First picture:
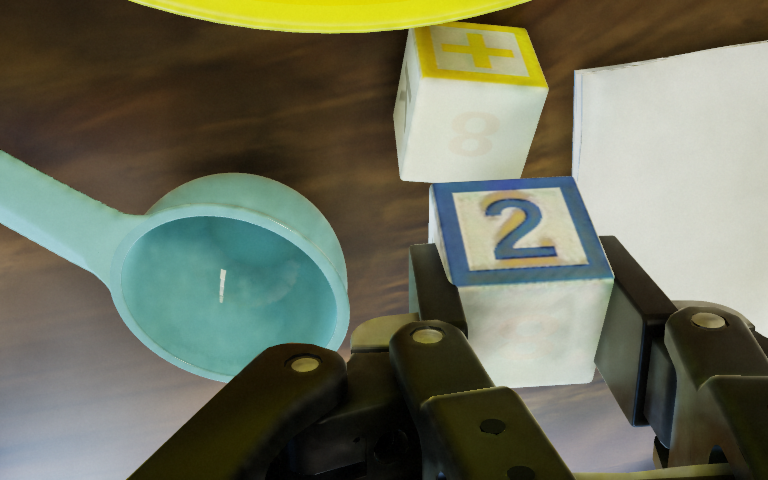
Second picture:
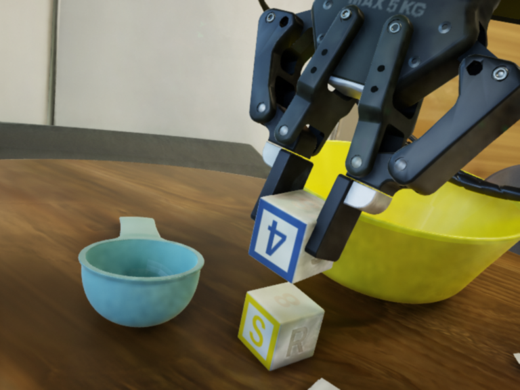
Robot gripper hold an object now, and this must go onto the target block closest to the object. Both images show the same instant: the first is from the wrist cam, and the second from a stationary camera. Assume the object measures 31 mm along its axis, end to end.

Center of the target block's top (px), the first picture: [472, 137]
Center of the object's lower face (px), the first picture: [497, 232]
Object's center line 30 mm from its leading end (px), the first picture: [524, 338]
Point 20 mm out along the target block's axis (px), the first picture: [485, 191]
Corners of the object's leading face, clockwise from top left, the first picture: [428, 180], [575, 171], [557, 277], [427, 286]
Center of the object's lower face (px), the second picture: [289, 261]
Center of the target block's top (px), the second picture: [285, 300]
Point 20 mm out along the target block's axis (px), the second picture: [293, 266]
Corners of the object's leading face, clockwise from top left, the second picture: [246, 254], [288, 241], [332, 268], [292, 285]
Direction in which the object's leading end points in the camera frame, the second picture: [-0.18, 0.91, 0.36]
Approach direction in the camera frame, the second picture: [-0.17, 0.91, 0.36]
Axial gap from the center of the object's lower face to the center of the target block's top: 26 mm
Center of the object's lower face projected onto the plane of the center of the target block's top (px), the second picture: [279, 306]
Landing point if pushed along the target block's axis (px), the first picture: [479, 159]
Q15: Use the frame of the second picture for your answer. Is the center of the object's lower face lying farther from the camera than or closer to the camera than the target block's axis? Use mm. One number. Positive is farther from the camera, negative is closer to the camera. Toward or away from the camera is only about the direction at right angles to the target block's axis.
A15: -7
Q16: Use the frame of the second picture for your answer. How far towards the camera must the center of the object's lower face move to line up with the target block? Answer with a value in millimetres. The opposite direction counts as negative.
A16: -7
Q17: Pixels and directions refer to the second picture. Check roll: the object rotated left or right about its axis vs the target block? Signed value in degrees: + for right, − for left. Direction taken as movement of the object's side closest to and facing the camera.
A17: 9
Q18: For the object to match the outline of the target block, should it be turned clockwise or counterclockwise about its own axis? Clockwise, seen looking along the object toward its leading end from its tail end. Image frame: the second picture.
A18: Clockwise
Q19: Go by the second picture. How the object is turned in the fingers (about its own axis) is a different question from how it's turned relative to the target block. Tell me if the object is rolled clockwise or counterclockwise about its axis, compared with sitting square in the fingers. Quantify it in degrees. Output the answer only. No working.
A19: Counterclockwise, 1°
